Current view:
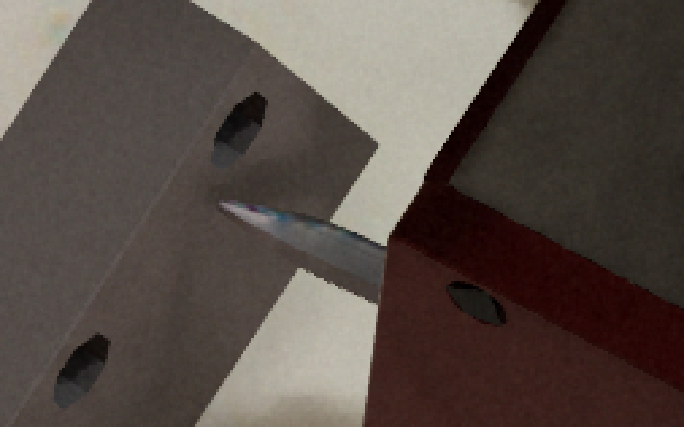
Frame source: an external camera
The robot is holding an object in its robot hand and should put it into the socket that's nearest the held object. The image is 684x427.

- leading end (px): (219, 204)
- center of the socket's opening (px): (238, 131)
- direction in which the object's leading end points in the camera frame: [-0.82, -0.39, 0.42]
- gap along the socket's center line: 2.9 mm
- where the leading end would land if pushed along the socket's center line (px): (202, 193)
